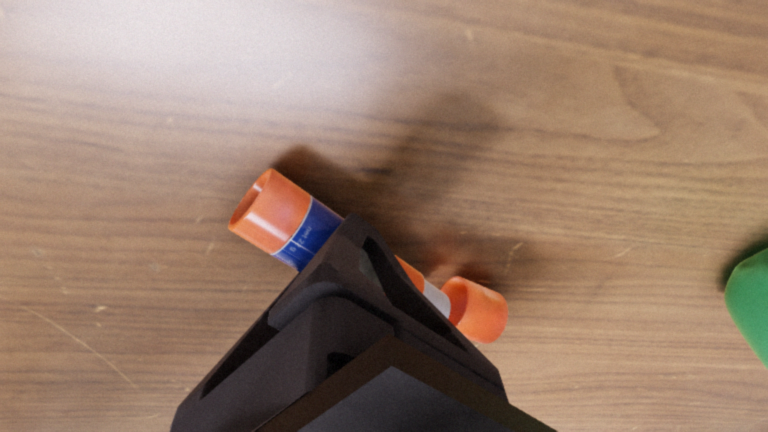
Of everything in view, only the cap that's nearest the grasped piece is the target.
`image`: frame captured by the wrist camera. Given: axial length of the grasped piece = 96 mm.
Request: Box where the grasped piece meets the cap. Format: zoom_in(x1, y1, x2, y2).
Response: zoom_in(240, 132, 540, 432)
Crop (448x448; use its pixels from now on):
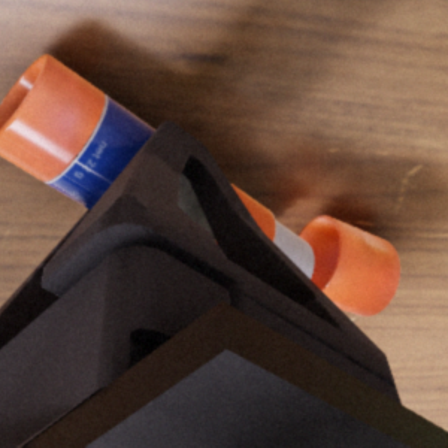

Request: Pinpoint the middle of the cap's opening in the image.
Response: [313, 255]

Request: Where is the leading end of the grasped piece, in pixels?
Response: [284, 274]

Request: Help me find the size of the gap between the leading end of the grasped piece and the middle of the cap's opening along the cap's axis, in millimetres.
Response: 11.2

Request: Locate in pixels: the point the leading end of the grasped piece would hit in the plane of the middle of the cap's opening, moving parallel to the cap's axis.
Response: [313, 284]

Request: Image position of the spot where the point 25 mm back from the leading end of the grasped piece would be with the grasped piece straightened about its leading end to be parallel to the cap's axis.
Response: [214, 250]

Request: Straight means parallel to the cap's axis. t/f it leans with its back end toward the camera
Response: true

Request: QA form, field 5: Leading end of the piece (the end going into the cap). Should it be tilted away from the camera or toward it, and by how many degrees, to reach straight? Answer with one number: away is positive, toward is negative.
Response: -6.1°

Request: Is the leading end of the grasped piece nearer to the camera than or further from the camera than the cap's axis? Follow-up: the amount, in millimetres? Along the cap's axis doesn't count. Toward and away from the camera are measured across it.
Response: 4.7 mm nearer

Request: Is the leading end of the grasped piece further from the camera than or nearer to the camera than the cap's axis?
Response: nearer

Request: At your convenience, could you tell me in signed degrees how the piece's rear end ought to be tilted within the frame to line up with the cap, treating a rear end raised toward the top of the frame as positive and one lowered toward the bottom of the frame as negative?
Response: -11.3°

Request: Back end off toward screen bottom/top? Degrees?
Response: Toward screen top, 11.3°
